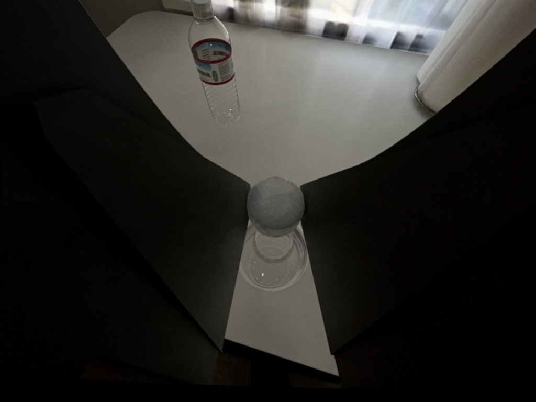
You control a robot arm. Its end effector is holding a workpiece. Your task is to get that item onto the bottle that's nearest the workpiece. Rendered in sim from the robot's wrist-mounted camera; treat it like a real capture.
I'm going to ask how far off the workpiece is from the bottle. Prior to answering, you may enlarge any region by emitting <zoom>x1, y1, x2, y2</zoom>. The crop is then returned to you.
<zoom>220, 160, 330, 270</zoom>
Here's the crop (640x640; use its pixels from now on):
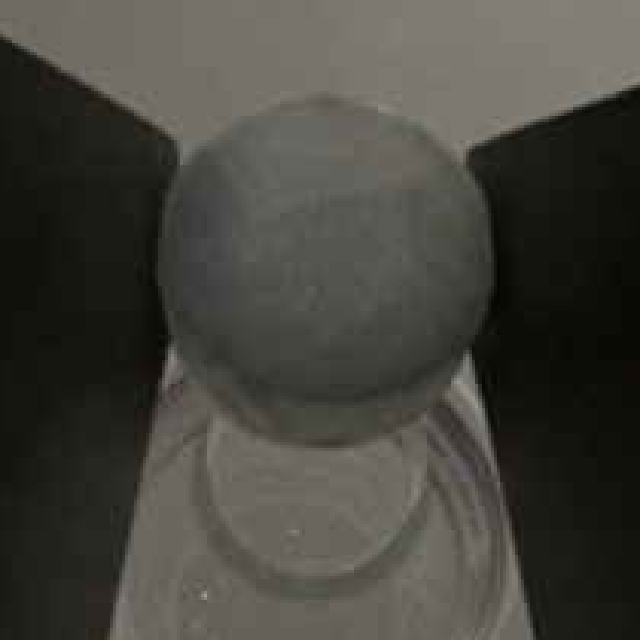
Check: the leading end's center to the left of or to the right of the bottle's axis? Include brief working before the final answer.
Leading end at [319, 300], bottle at [312, 473]
Gap along the axis ≈ 38.3 mm
Pushed straight on, it lands at [304, 411]
Its miss has a component of 7.4 px to the left
Scale that way ≈ 8.08 px/mm
Offset = 7.4 / 8.08 = 0.9 mm
Answer: Left
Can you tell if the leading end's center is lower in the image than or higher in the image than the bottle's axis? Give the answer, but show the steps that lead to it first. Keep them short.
Leading end at [319, 300], bottle at [312, 473]
Gap along the axis ≈ 38.3 mm
Pushed straight on, it lands at [304, 411]
Its miss has a component of 62.8 px toward the top of the picture
Scale that way ≈ 7.99 px/mm
Offset = 62.8 / 7.99 = 7.9 mm
Answer: Higher
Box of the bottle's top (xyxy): [191, 359, 433, 600]
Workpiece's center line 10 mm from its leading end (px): [323, 259]
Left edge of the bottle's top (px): [189, 473]
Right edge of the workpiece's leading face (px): [472, 300]
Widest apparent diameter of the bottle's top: 245 px
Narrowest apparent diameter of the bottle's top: 238 px
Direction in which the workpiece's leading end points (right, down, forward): [-0.01, 0.40, 0.92]
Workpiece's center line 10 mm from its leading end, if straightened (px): [324, 257]
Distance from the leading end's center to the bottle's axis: 7.9 mm
